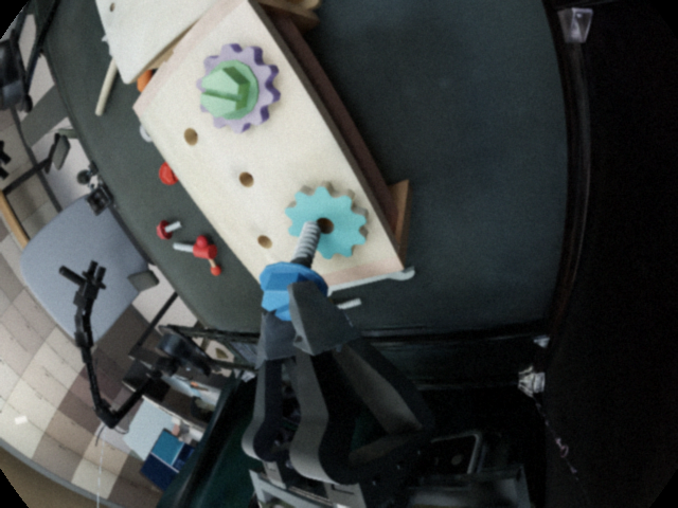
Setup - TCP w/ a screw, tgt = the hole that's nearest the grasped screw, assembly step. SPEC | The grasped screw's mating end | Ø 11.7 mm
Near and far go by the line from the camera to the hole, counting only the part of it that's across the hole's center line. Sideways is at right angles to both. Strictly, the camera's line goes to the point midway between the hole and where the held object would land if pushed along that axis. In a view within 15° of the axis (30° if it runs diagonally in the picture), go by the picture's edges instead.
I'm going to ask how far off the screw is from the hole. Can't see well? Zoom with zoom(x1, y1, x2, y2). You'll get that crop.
zoom(240, 200, 350, 310)
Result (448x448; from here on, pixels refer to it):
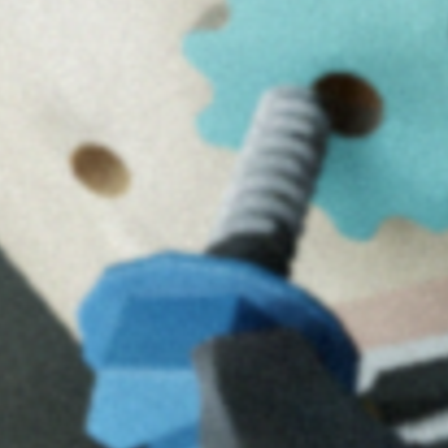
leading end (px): (293, 110)
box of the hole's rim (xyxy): [307, 72, 384, 138]
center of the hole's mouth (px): (345, 106)
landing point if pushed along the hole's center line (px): (303, 95)
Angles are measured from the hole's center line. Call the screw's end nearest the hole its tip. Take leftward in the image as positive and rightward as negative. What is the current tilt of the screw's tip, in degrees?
8°
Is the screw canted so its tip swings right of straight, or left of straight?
Left
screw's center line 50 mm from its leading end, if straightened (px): (154, 349)
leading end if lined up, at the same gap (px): (336, 122)
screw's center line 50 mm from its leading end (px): (204, 378)
